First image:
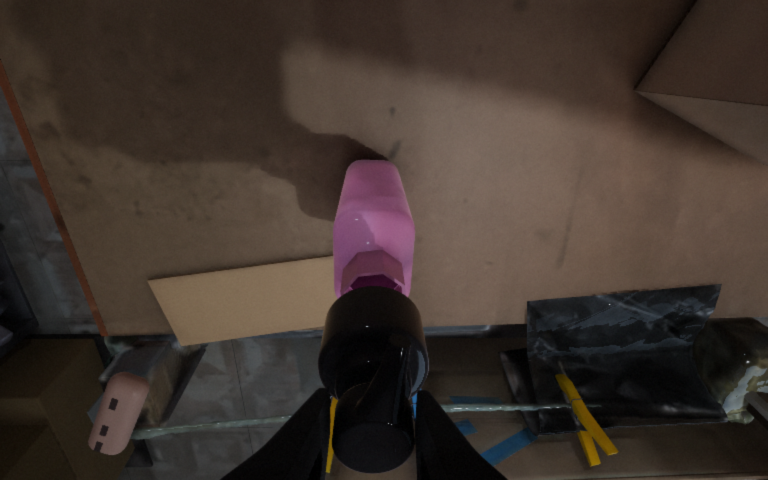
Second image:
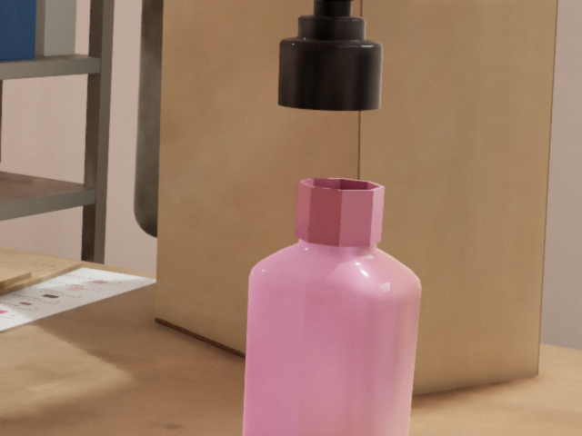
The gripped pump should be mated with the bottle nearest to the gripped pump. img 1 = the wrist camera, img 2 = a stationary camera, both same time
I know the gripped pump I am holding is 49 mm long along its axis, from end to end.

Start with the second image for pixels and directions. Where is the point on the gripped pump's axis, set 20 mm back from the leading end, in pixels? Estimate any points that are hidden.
(331, 47)

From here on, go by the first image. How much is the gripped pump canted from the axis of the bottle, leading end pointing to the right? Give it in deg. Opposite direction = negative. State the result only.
1

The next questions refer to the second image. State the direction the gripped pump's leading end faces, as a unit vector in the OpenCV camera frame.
[-0.03, 0.99, 0.17]

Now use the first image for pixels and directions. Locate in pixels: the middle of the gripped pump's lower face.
(373, 327)

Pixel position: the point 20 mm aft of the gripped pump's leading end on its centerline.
(373, 366)

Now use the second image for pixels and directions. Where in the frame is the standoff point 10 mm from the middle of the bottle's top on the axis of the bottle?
(343, 155)

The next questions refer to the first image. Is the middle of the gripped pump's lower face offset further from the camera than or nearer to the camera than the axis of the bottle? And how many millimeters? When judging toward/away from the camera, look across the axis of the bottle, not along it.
6 mm nearer

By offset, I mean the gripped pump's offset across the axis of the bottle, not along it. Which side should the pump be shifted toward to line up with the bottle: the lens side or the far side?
the far side

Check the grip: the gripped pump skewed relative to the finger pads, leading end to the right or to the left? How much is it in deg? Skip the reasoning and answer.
2 degrees left

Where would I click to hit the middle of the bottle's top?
(373, 299)

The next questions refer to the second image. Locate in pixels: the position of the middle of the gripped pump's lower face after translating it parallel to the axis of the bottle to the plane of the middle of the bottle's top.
(324, 181)

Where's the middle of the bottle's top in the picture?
(341, 184)

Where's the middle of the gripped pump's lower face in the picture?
(329, 105)

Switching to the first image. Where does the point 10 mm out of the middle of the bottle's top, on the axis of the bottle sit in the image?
(374, 314)

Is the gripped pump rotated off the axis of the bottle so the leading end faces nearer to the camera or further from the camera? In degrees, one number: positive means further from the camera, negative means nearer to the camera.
1

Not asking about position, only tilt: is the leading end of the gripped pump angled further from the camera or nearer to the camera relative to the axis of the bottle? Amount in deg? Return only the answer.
1 degree further

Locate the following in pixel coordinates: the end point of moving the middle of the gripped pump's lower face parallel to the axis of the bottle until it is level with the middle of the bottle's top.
(373, 287)
